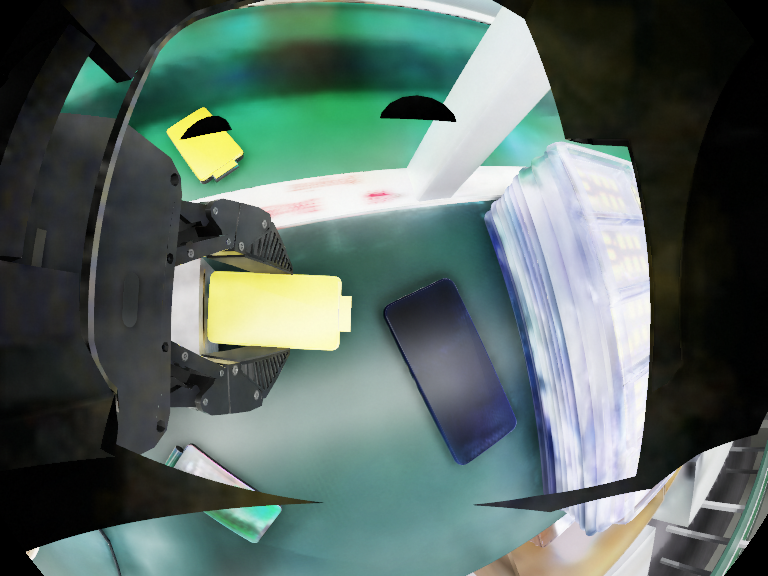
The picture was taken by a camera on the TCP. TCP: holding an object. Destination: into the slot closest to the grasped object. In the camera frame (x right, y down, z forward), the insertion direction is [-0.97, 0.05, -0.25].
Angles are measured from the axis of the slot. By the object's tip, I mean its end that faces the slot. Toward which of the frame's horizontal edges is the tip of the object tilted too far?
Toward the top edge
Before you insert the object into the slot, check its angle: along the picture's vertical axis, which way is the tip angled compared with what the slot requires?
Up
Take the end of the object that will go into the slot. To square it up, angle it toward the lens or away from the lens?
Toward the lens
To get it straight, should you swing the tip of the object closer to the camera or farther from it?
closer
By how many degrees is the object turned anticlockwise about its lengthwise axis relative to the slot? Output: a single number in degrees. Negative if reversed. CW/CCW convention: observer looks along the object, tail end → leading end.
9
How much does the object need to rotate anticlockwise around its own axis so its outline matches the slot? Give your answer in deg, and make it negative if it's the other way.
-9
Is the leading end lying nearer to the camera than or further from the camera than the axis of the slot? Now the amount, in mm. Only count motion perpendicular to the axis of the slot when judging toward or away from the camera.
Hard to tell from this view: somewhere between 5.0 mm nearer and 5.0 mm further. A closer look or another angle would help.
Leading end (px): (208, 306)
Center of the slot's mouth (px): (203, 307)
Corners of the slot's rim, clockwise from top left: (203, 272), (205, 273), (204, 343), (203, 343)
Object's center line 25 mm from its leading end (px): (240, 308)
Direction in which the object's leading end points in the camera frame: [-0.99, -0.05, -0.15]
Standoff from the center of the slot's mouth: 5.0 mm
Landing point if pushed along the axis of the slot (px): (201, 306)
